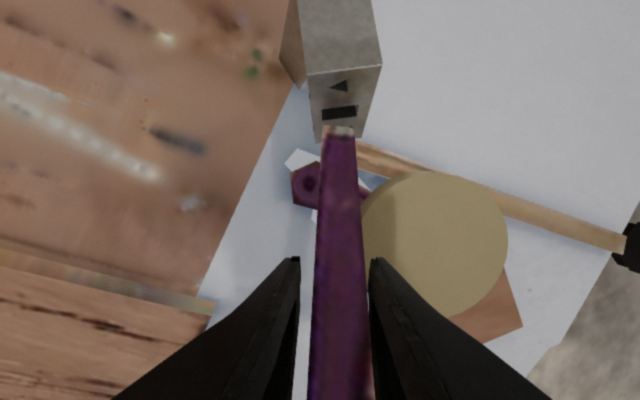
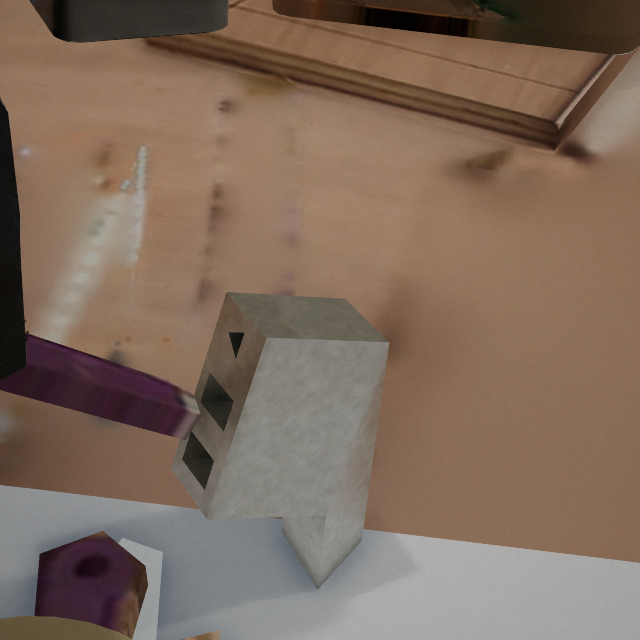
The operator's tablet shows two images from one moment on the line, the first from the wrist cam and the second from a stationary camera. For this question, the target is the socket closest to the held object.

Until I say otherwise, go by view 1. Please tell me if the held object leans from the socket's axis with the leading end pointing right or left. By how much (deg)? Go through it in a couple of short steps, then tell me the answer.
Leading end at (337, 131)
50 mm back along its center line: (338, 240)
If it were straight, that would be at (353, 243)
The difference has a component of 13.7 px left
At about 2.51 px/mm, that's 13.7 / 2.51 = 5.5 mm
Its back end leans asin(5.5 / 50) = 6° that way, so its leading end points right
Final answer: right, 6°

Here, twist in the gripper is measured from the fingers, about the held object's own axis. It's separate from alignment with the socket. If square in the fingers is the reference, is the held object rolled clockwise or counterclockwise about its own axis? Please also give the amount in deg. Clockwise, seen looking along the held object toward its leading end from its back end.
clockwise, 5°

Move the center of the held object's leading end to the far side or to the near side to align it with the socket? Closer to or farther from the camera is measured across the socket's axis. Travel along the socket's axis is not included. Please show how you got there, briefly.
View 1: leading end at (337, 131), socket at (339, 112)
View 2: leading end at (189, 414), socket at (216, 401)
Let g be the gap along the axis, d the offset away from view 1's camera, and s the offset to the right in view 1
s ≈ -2.3 mm
In view 1 it looks 7.9 mm out along the axis: 0.88 g + 0.47 d = 7.9
In view 2 it looks 3.6 mm across the axis (down is positive): 0.9 d + 0.43 s = 3.6
Solving: g = 6.3 mm, d = 5.1 mm
Final answer: near side

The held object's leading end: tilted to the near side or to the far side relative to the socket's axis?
far side

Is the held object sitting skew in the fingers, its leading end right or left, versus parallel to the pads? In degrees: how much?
left, 1°

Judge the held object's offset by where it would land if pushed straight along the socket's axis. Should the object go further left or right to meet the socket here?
right

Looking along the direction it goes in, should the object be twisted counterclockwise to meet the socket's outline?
Yes.

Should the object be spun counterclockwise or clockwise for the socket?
Counterclockwise
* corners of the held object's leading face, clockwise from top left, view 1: (322, 124), (354, 126), (350, 138), (321, 137)
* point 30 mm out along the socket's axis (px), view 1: (349, 178)
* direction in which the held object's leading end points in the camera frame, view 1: [0.02, -0.92, 0.39]
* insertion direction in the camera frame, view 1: [-0.12, -0.97, 0.19]
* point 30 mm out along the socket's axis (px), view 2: (120, 400)
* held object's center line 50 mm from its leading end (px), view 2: (30, 365)
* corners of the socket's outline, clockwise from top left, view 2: (209, 372), (233, 401), (223, 431), (200, 402)
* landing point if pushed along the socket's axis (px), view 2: (209, 414)
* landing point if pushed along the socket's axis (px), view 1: (335, 119)

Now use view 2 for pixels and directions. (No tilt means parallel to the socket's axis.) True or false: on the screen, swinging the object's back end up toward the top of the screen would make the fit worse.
True

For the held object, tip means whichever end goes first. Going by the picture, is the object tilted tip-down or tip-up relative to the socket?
tip-down
